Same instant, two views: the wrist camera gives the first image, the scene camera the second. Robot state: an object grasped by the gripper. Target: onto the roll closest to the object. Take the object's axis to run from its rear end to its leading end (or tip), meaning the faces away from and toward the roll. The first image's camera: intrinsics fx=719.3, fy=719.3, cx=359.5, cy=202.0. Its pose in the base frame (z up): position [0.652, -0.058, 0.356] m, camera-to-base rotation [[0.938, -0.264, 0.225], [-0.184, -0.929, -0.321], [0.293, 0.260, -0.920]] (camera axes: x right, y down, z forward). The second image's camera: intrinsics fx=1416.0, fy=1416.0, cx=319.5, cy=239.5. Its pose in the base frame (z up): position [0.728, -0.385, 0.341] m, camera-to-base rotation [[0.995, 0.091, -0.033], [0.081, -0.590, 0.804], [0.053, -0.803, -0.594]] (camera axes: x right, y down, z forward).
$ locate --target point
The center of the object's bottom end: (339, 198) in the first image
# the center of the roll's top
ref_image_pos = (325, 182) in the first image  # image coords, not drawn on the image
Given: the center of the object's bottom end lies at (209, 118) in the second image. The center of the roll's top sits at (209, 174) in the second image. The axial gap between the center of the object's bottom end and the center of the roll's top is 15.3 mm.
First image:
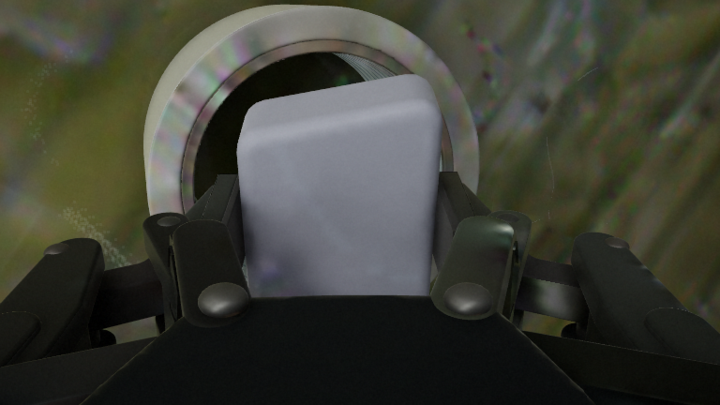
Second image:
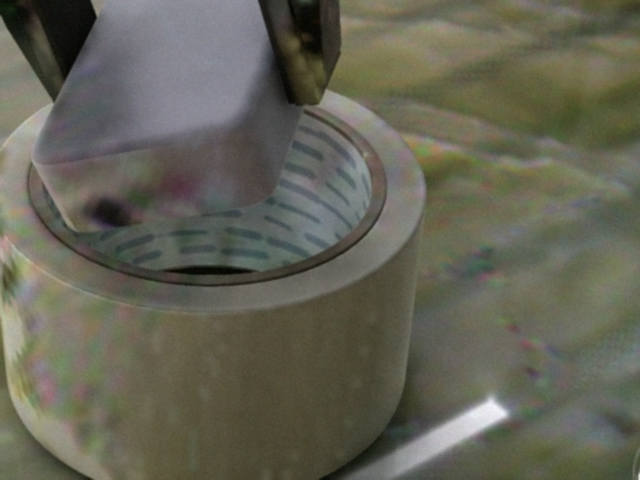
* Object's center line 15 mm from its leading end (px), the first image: (339, 227)
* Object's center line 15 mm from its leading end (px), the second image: (187, 66)
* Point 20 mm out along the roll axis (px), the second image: (210, 98)
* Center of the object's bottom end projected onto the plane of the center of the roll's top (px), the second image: (208, 175)
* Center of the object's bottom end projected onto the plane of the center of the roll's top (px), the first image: (325, 184)
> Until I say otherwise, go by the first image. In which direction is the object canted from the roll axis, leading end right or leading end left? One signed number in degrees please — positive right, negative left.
15
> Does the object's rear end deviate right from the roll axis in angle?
No
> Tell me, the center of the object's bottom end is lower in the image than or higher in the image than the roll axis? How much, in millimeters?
0.6 mm lower
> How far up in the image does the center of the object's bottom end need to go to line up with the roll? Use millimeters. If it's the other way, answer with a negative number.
0.6
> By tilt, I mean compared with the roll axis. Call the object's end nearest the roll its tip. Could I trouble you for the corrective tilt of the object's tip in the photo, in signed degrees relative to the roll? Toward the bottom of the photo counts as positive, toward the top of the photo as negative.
+13°
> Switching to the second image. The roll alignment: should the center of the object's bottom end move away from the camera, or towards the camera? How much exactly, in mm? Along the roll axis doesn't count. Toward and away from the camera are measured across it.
0.6 mm away
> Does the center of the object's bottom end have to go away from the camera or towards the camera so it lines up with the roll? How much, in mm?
0.6 mm away
